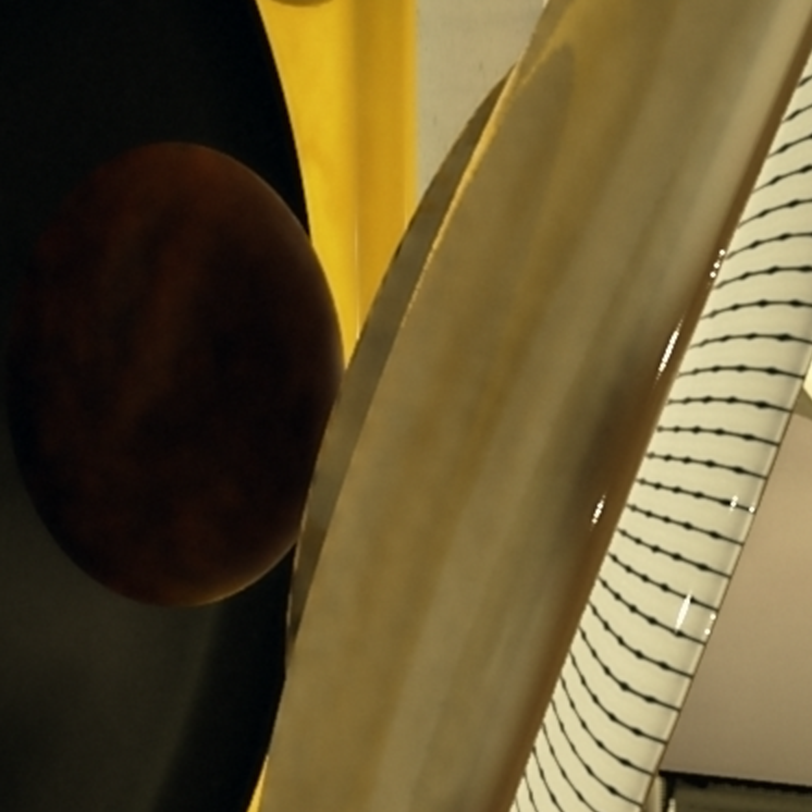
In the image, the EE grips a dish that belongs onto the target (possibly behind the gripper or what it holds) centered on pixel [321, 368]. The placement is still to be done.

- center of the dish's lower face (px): (467, 418)
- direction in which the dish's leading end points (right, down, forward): [-0.91, -0.35, 0.24]
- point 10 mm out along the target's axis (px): (397, 369)
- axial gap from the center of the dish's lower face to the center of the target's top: 20.6 mm
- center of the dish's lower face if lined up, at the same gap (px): (480, 371)
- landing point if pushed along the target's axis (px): (305, 413)
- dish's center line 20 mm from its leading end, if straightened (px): (638, 422)

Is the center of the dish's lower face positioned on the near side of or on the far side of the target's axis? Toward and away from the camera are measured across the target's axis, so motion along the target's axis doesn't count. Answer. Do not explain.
near side

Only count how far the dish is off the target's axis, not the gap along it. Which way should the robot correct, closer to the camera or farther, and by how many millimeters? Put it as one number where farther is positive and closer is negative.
+5.0 mm

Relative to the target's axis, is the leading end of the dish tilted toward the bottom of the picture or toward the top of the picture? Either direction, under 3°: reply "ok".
up

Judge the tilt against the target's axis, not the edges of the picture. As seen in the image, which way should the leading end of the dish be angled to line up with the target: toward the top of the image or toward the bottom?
bottom
